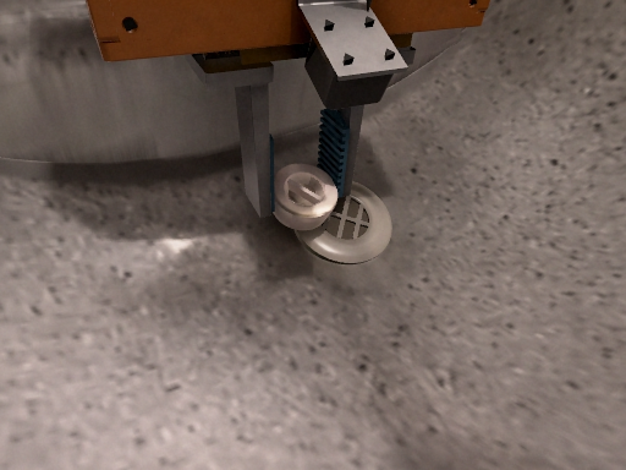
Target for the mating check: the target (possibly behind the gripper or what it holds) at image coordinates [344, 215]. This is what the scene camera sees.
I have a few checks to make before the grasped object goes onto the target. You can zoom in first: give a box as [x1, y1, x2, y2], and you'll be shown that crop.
[150, 50, 440, 340]
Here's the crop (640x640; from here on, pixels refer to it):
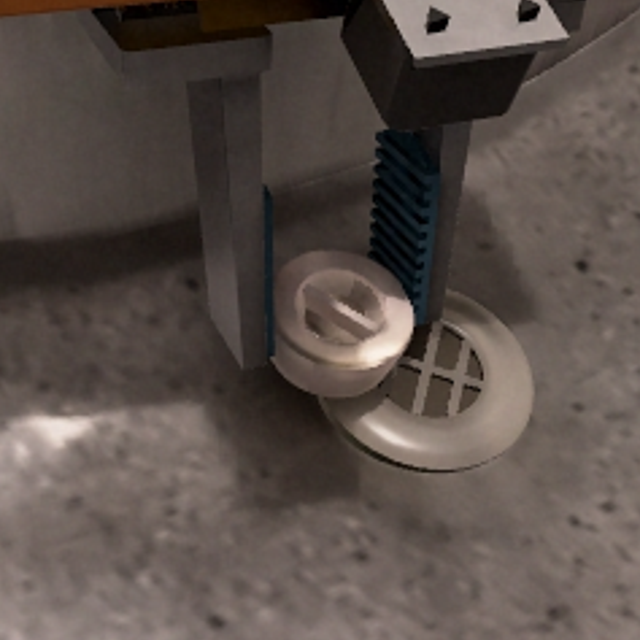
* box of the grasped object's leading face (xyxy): [265, 293, 392, 400]
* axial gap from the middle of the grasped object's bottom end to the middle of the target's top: 1.4 mm
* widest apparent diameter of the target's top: 212 px
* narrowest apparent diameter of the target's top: 166 px
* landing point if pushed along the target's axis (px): (328, 348)
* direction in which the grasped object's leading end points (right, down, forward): [-0.20, 0.51, 0.84]
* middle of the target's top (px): (428, 365)
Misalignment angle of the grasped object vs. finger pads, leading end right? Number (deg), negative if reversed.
-0.5
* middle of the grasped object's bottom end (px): (329, 345)
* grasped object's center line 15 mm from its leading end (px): (340, 309)
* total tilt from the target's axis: 1.0 deg
